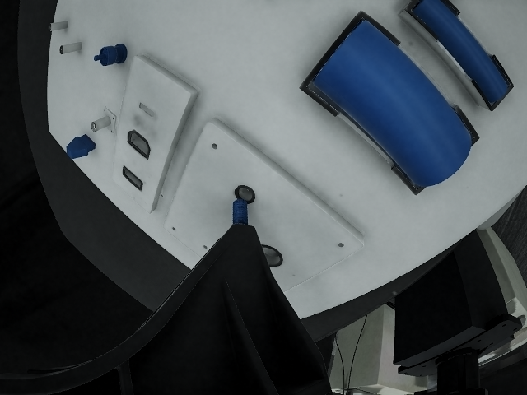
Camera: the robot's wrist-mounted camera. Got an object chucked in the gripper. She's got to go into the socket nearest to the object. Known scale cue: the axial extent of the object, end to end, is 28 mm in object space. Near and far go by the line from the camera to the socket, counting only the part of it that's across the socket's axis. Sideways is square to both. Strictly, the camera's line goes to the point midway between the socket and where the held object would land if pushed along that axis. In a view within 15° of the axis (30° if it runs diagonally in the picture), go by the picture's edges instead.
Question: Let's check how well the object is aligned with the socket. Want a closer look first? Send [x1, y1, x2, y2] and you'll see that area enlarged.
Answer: [200, 160, 300, 260]
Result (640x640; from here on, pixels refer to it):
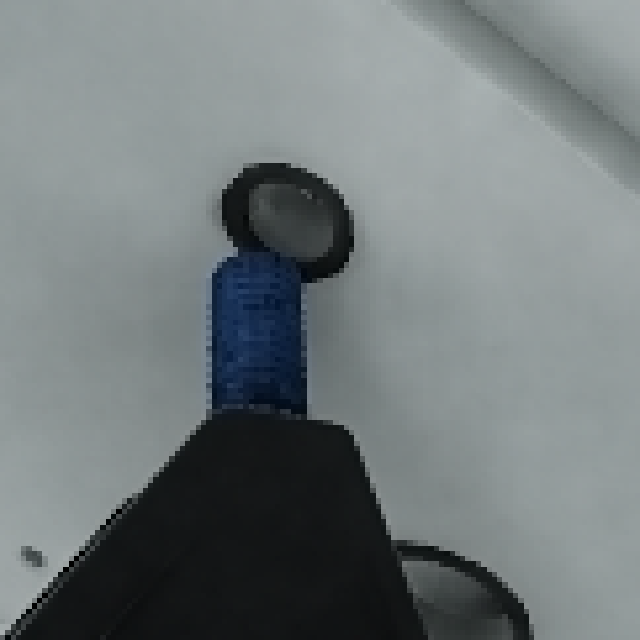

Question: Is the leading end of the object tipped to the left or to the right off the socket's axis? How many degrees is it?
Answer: Left, 26°

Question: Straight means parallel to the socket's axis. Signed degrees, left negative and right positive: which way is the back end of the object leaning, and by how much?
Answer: +26°

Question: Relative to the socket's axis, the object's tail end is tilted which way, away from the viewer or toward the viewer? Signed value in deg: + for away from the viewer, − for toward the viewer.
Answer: 0

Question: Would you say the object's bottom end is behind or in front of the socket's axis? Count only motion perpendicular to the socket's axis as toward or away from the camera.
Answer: Behind

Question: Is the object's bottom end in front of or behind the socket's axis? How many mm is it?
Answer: Behind, 4.4 mm
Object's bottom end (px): [256, 278]
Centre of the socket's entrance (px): [287, 224]
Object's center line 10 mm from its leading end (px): [253, 368]
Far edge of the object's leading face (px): [236, 303]
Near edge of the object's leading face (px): [277, 251]
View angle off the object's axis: 50°
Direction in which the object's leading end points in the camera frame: [-0.04, -0.75, 0.66]
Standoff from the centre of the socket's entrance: 3.3 mm
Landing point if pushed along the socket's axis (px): [271, 257]
